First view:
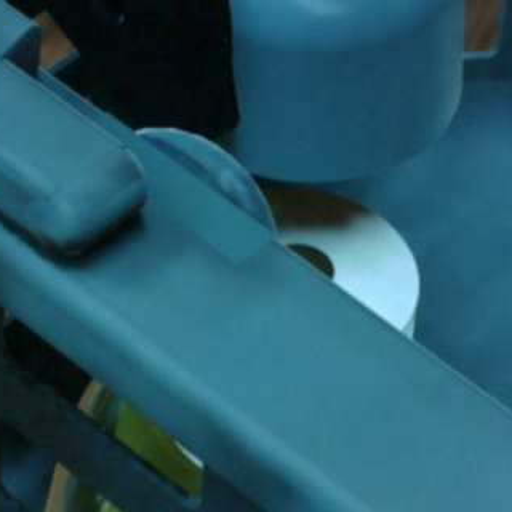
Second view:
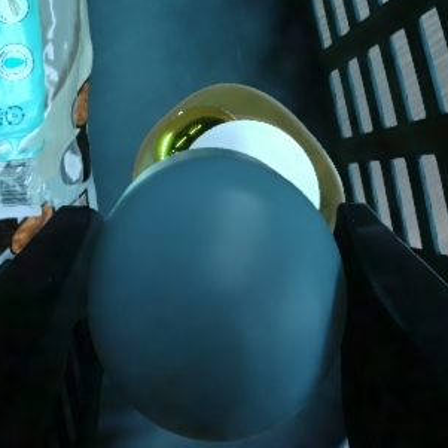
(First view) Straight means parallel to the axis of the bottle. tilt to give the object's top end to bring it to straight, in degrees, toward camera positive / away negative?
+1.6°
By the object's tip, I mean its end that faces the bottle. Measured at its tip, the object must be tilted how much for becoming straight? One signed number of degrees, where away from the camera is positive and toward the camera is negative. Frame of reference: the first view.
+1.6°
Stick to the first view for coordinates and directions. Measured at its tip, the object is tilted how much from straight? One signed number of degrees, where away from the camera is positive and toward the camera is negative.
-1.6°
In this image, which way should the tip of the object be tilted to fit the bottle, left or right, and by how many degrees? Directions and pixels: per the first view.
Left, 4.8 degrees
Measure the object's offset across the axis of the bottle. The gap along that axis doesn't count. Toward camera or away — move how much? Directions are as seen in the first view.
11 mm toward the camera.
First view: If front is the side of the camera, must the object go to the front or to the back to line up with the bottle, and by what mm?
To the front, 11 mm.
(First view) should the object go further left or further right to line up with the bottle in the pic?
further right
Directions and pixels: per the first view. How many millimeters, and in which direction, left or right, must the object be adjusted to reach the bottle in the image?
2 mm, right
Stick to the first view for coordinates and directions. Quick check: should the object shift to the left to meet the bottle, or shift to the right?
It should shift to the right.
